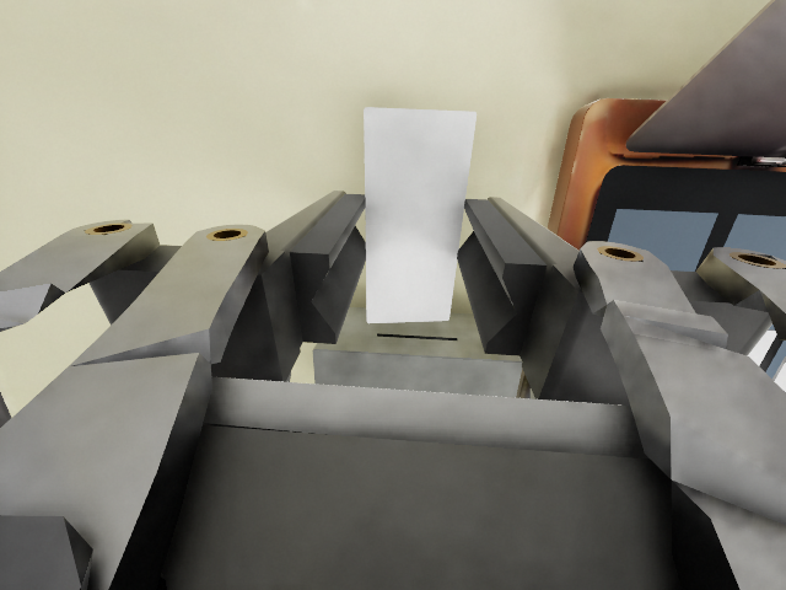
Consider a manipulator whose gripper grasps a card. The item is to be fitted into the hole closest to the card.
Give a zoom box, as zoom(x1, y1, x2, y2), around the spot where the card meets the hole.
zoom(240, 50, 570, 380)
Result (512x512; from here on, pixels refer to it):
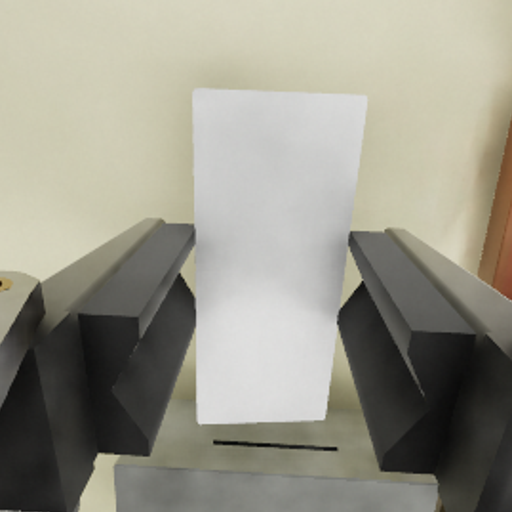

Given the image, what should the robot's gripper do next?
Tilt the card's back end 7° away from the camera, pivoting on its leading end. Twist it 10° clockwise, as seen from its back end. Shift the card 4.0 mm right and 5.7 mm away from the camera. Then push it straight in.

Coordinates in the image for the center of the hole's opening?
x=275, y=445

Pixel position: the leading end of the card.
x=261, y=421

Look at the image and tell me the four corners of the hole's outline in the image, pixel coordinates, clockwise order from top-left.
x=213, y=440, x=337, y=447, x=338, y=451, x=212, y=444

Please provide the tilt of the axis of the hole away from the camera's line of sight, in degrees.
61°

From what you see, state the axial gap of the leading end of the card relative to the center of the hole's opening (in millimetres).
10.1 mm

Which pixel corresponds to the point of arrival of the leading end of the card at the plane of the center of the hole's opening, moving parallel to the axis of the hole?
x=259, y=454

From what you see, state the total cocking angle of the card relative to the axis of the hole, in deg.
7°
